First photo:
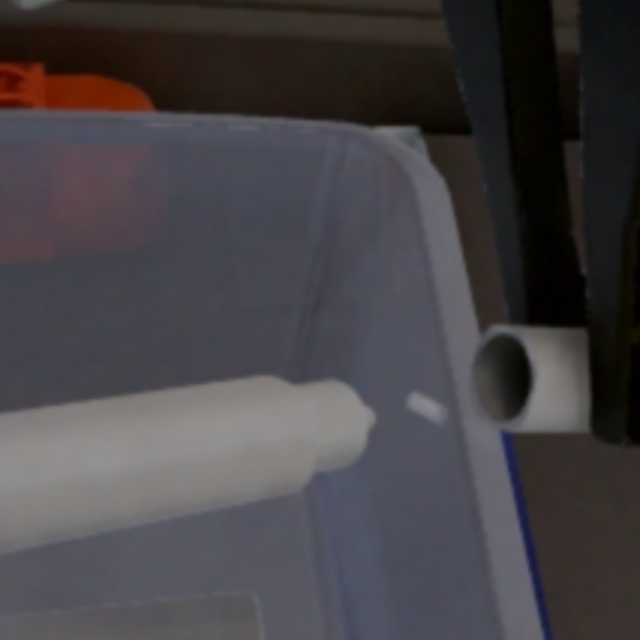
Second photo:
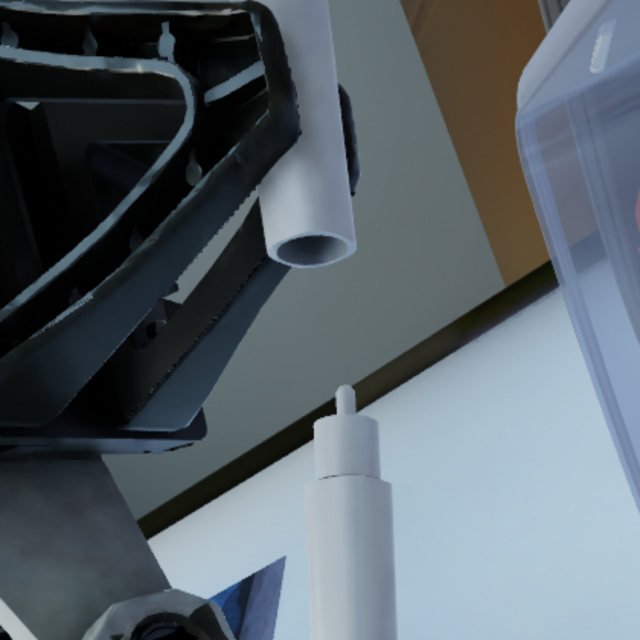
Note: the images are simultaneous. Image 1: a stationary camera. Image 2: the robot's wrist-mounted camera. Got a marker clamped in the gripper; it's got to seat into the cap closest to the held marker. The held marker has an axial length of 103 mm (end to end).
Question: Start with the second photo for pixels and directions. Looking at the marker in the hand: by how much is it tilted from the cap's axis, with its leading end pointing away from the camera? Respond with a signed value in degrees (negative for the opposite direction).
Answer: 12
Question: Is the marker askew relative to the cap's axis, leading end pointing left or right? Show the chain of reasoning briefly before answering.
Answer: Leading end at [345, 385]
30 mm back along its center line: [352, 576]
If it were straight, that would be at [369, 573]
The difference has a component of 16.5 px left
At about 6.07 px/mm, that's 16.5 / 6.07 = 2.7 mm
Its tail end leans asin(2.7 / 30) = 5° that way, so its leading end points right
Answer: right
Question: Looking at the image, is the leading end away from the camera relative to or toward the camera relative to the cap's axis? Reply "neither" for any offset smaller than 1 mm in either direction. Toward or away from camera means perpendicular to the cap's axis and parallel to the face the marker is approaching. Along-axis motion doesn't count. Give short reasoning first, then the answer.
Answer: The second photo: leading end at [345, 385], cap at [312, 250]
The first photo: leading end at [371, 417], cap at [502, 378]
Let g be the gap along the axis, d the offset away from the second photo's camera, and s the offset to the right in the second photo
s ≈ 2.4 mm
In the second photo it looks 17.8 mm out along the axis: 0.94 g + 0.34 d = 17.8
In the first photo it looks 5.0 mm across the axis (down is positive): -0.81 d + 0.59 s = 5.0
Solving: g = 20.5 mm, d = -4.4 mm
Answer: toward
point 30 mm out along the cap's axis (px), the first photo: [302, 373]
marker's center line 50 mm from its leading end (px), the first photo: [37, 476]
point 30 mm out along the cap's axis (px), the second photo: [339, 451]
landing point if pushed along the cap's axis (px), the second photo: [326, 236]
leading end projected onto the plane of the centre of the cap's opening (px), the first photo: [505, 418]
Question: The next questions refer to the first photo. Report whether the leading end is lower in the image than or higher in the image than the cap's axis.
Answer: lower
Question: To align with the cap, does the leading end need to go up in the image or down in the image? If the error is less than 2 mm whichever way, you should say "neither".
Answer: up
